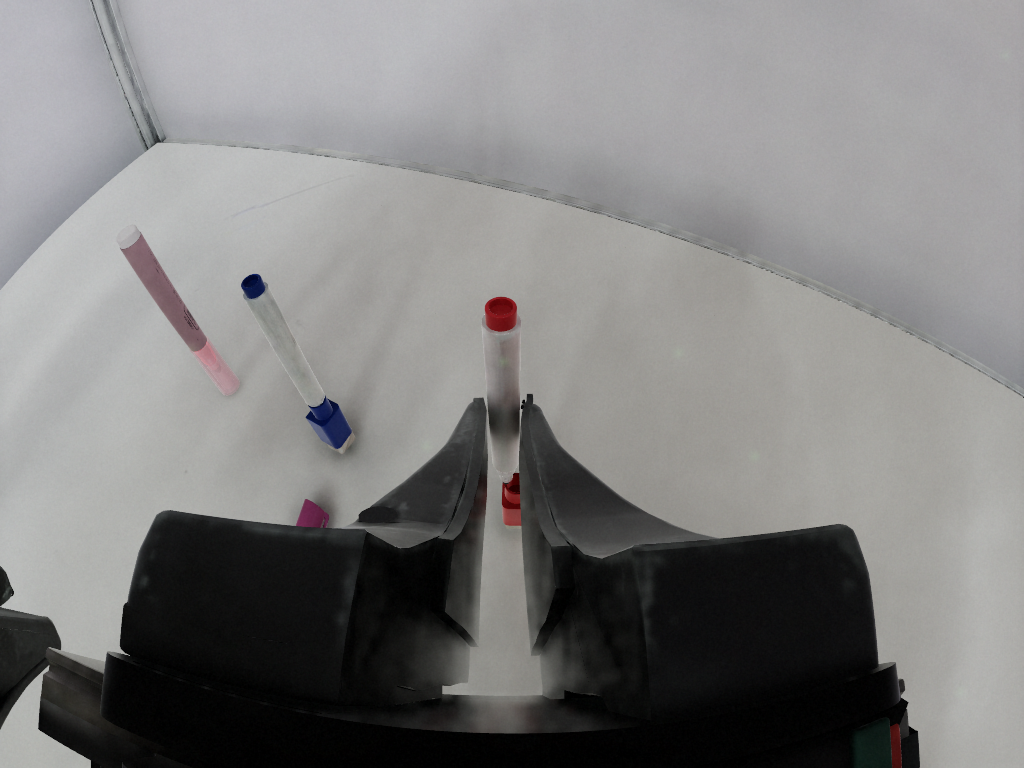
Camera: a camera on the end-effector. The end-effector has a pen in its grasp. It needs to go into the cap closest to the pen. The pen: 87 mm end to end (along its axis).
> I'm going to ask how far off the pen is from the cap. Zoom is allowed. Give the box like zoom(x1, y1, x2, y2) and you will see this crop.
zoom(460, 420, 560, 520)
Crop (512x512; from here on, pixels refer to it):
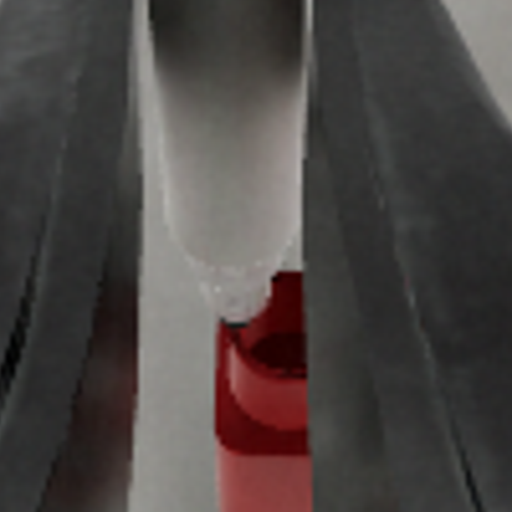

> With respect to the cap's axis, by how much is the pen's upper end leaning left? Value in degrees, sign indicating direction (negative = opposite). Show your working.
Leading end at [237, 316]
30 mm back along its center line: [229, 97]
If it were straight, that would be at [235, 133]
The difference has a component of 6.6 px left
At about 16.01 px/mm, that's 6.6 / 16.01 = 0.4 mm
Its upper end leans asin(0.4 / 30) = 1° that way, so its leading end points right
Answer: 1

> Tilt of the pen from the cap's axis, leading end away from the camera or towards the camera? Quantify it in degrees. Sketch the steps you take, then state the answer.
Leading end at [237, 316]
30 mm back along its center line: [229, 97]
If it were straight, that would be at [235, 133]
The difference has a component of 37.2 px away from the camera
At about 14.24 px/mm, that's 37.2 / 14.24 = 2.6 mm
Its upper end leans asin(2.6 / 30) = 5° that way, so its leading end points towards the camera
Answer: 5° towards

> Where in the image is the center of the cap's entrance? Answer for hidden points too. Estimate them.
[289, 324]

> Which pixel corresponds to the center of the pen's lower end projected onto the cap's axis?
[289, 319]

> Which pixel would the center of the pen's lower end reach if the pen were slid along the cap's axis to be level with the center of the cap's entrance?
[237, 322]

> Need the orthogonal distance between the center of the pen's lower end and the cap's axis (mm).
3.8
